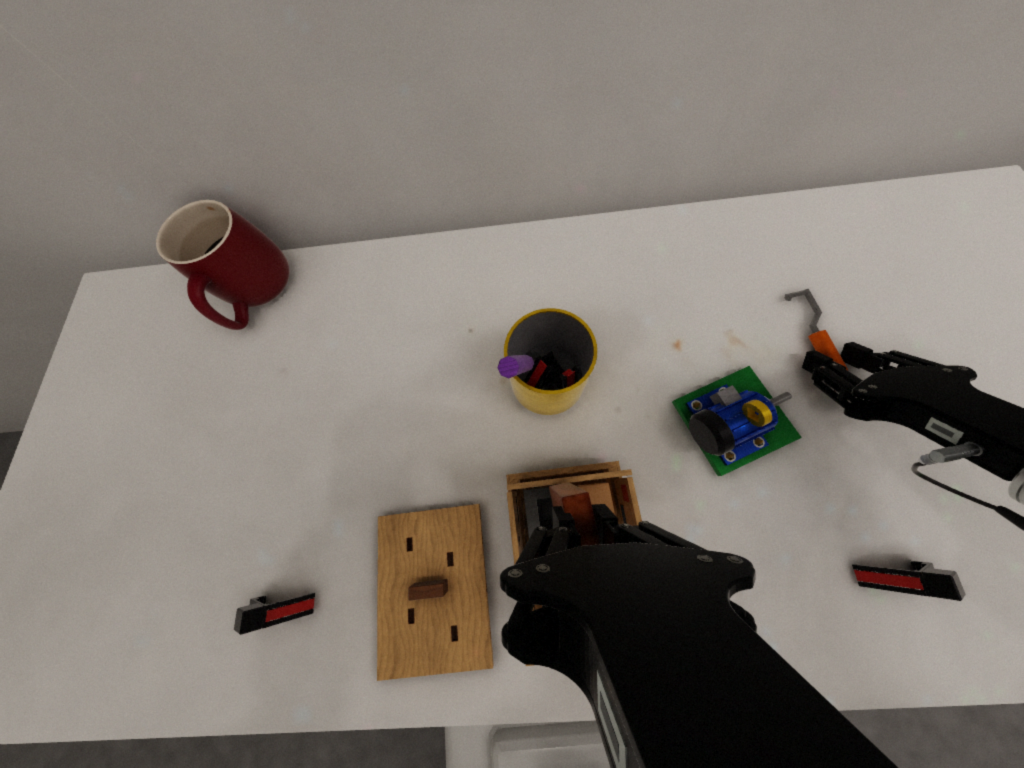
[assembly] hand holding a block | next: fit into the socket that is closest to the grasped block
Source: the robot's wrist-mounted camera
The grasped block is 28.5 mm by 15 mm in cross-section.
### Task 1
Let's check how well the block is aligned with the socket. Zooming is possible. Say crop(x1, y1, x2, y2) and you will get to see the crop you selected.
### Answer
crop(500, 450, 630, 580)
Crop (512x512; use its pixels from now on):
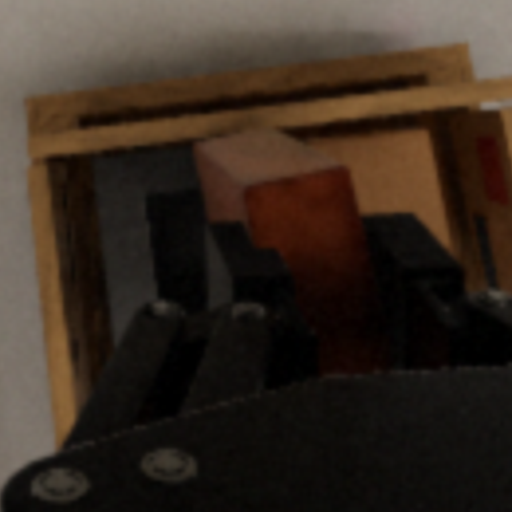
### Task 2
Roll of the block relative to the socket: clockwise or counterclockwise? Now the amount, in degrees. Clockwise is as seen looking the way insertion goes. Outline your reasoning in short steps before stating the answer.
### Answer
Across its leading end, its midline runs from (208, 224) to (291, 207)
Matched to the socket, that would run from (208, 221) to (291, 210)
So it's rolled about 4° counterclockwise
Final answer: 4 deg counterclockwise
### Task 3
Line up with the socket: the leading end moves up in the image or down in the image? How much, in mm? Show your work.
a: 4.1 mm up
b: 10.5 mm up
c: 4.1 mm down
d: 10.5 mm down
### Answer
Leading end at (250, 216), socket at (197, 275)
Gap along the axis ≈ 7.9 mm
Pushed straight in, it lands at (246, 213)
Its miss has a component of 61.9 px up in the image
Scale that way ≈ 5.88 px/mm
Offset = 61.9 / 5.88 = 10.5 mm
Final answer: d
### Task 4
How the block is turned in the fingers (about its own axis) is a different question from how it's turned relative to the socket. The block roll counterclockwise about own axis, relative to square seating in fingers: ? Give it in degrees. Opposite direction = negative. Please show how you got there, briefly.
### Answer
Across its leading end, its midline runs from (208, 224) to (291, 207)
Square in the fingers, that would run from (207, 217) to (292, 214)
So it's rolled about 9° counterclockwise
Final answer: 9
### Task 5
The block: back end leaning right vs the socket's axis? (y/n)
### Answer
Yes
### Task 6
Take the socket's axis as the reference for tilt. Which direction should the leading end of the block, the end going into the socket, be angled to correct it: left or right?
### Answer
right
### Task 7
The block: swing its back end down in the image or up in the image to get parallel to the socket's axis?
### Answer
Up
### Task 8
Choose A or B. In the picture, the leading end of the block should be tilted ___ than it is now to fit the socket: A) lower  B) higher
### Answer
A
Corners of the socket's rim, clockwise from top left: (142, 195), (228, 184), (254, 359), (165, 369)
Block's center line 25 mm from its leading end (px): (275, 241)
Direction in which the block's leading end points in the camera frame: [-0.01, 0.20, 0.98]
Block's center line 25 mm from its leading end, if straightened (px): (261, 223)
